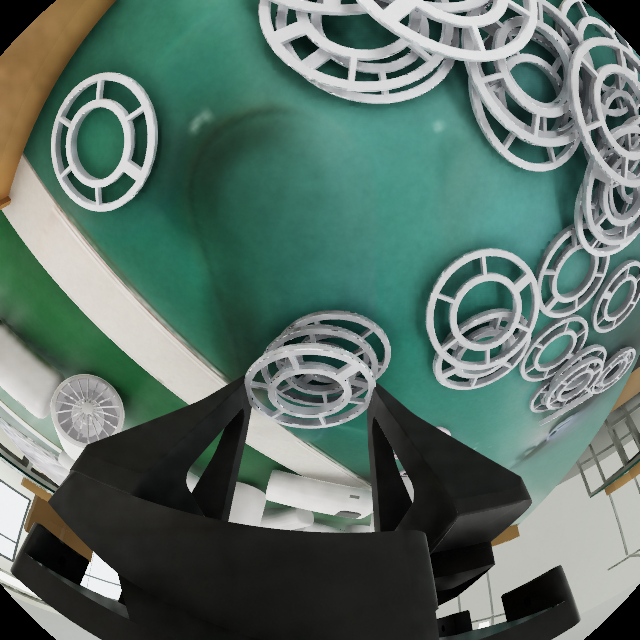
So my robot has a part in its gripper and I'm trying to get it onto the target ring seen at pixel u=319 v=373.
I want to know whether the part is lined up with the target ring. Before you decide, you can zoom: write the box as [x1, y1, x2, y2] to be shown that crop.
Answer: [170, 240, 440, 510]
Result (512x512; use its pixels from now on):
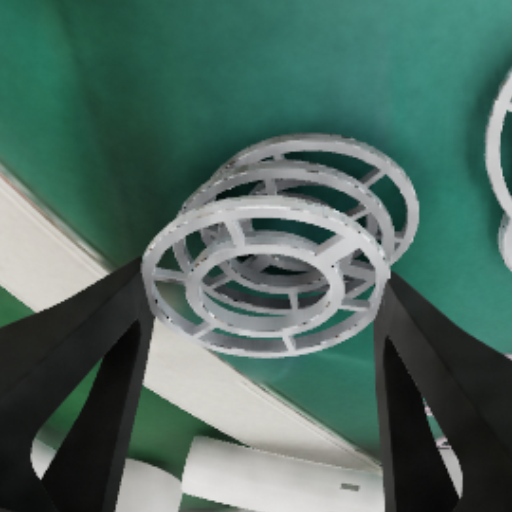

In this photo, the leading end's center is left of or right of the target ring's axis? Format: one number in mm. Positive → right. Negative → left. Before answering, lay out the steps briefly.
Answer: Leading end at [265, 279], target ring at [283, 253]
Gap along the axis ≈ 12.1 mm
Pushed straight on, it lands at [266, 238]
Its miss has a component of 17.2 px left
Scale that way ≈ 4.32 px/mm
Offset = 17.2 / 4.32 = 4.0 mm
Answer: -4.0

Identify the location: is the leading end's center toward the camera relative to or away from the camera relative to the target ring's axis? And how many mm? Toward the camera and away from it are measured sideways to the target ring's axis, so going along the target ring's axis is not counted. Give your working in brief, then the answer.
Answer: Leading end at [265, 279], target ring at [283, 253]
Gap along the axis ≈ 12.1 mm
Pushed straight on, it lands at [266, 238]
Its miss has a component of 14.7 px toward the camera
Scale that way ≈ 2.82 px/mm
Offset = 14.7 / 2.82 = 5.2 mm
Answer: Toward, 5.2 mm

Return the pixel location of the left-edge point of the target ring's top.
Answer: [172, 249]

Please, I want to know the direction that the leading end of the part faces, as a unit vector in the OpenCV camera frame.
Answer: [-0.02, -0.63, 0.78]
